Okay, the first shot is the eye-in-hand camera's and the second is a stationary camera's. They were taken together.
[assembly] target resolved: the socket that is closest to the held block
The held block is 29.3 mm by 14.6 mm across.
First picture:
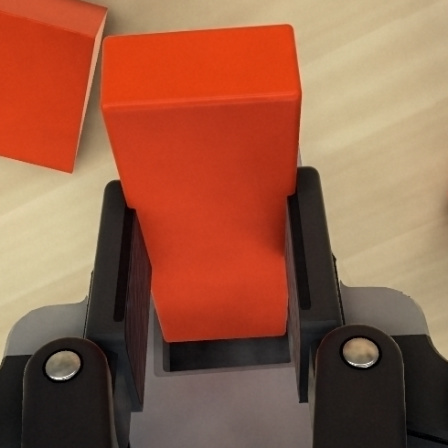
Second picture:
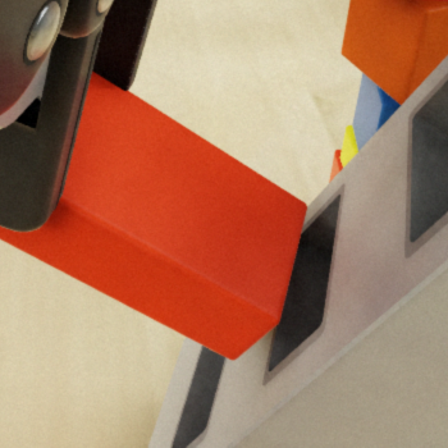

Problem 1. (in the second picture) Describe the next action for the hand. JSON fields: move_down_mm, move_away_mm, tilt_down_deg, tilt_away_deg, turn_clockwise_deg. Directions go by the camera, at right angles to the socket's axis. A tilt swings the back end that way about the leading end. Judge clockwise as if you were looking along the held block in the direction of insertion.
{"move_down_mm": -2.9, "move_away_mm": -3.0, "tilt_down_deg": 3, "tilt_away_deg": 1, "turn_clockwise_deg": 0}
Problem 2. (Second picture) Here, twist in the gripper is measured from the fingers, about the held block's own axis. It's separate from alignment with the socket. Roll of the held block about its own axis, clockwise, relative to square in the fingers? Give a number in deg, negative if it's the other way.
-1
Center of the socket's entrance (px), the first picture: [225, 335]
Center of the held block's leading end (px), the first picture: [223, 312]
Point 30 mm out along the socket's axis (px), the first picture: [216, 275]
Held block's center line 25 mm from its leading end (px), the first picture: [218, 264]
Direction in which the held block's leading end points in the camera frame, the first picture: [0.05, 0.51, 0.86]
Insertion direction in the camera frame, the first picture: [0.08, 0.55, 0.83]
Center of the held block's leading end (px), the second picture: [274, 278]
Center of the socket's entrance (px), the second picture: [306, 277]
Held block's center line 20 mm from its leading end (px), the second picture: [179, 223]
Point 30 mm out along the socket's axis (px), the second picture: [155, 198]
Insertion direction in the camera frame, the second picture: [0.81, 0.50, 0.32]
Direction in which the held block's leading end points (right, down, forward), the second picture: [0.78, 0.54, 0.32]
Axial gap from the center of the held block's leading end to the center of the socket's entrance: 4.3 mm
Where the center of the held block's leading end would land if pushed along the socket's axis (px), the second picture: [294, 289]
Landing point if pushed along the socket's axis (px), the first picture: [224, 320]
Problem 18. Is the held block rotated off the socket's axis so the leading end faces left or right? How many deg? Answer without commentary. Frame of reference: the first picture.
1° left
